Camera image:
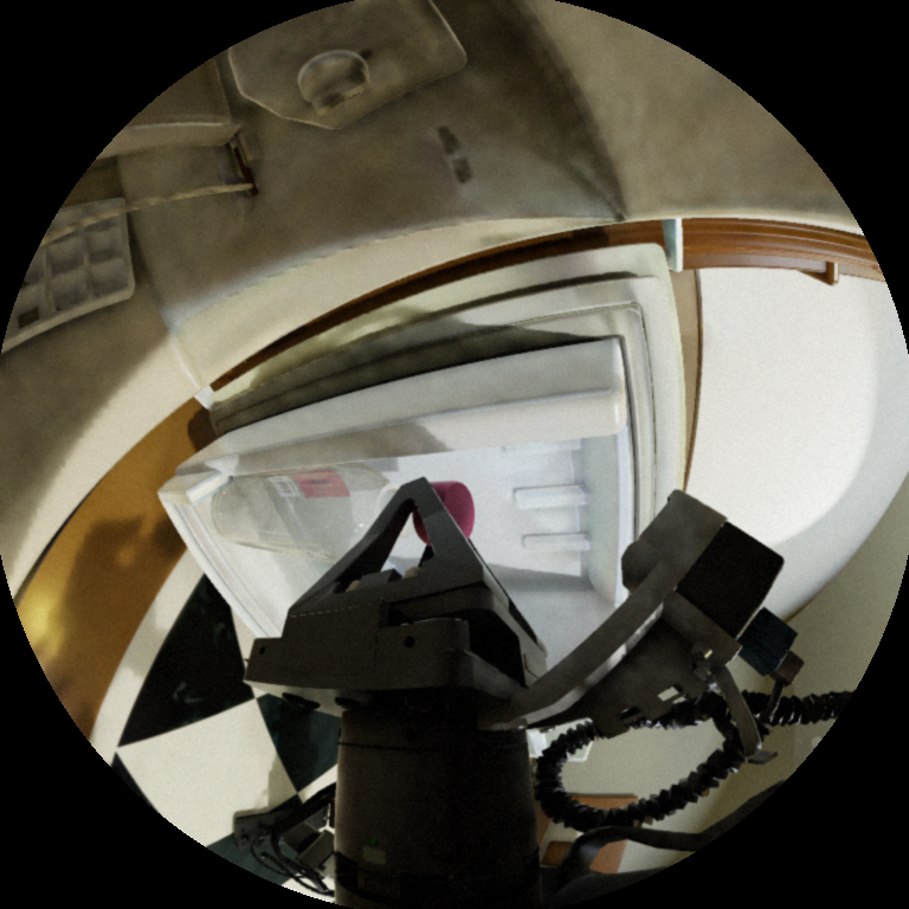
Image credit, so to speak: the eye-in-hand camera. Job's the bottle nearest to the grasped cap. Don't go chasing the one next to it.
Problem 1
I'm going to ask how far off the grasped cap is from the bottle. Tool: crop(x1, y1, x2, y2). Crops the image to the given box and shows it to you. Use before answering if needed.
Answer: crop(370, 460, 510, 600)
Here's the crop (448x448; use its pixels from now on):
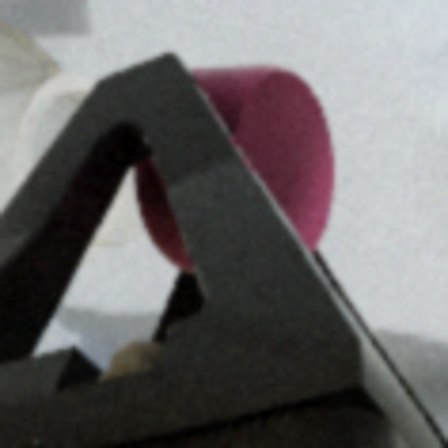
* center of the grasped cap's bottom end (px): (196, 171)
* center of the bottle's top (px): (119, 169)
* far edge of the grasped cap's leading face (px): (251, 170)
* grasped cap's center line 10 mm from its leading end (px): (252, 170)
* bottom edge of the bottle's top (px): (120, 247)
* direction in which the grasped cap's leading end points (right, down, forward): [-0.85, 0.11, 0.51]
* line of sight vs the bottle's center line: 57°

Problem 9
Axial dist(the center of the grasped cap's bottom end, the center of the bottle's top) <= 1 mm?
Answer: no
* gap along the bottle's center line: 15.3 mm
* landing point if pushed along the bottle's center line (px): (112, 171)
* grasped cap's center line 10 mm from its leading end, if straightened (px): (255, 170)

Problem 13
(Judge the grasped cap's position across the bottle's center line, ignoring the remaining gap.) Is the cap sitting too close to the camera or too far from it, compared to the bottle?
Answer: Too close

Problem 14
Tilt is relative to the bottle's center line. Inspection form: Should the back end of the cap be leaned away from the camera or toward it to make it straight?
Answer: The back end should be leaned 6° away from the camera.
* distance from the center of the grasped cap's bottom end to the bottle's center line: 2.1 mm
